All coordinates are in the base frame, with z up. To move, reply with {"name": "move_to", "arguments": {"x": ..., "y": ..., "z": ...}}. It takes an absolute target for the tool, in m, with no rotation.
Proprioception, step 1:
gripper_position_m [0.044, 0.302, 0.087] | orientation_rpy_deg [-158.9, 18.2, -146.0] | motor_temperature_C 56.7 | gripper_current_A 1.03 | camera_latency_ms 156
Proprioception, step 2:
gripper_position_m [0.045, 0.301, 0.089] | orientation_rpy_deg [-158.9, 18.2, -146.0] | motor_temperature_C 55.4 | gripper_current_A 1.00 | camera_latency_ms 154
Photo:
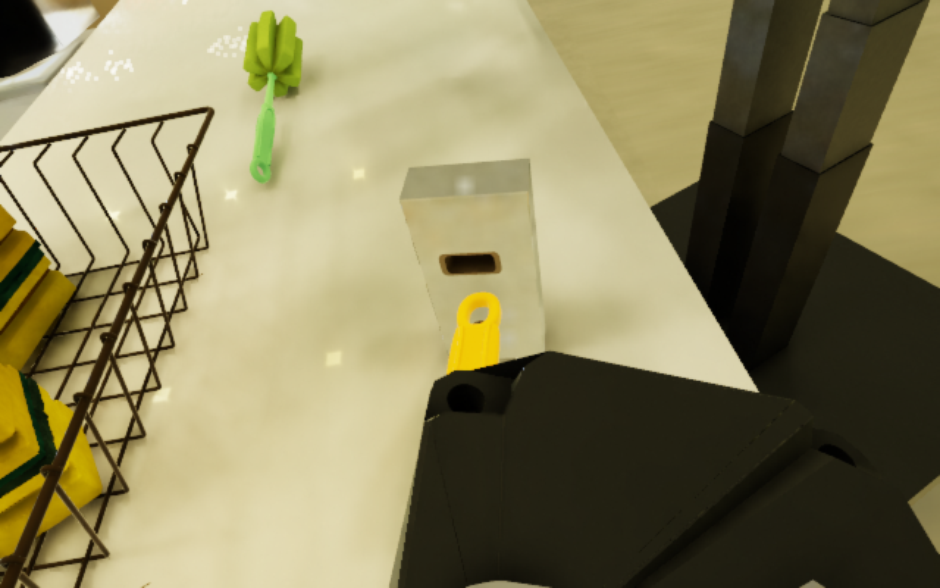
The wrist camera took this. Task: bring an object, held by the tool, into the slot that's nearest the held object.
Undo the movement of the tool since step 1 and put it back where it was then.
{"name": "move_to", "arguments": {"x": 0.044, "y": 0.302, "z": 0.087}}

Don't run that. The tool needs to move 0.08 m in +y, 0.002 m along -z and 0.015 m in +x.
{"name": "move_to", "arguments": {"x": 0.060, "y": 0.381, "z": 0.087}}
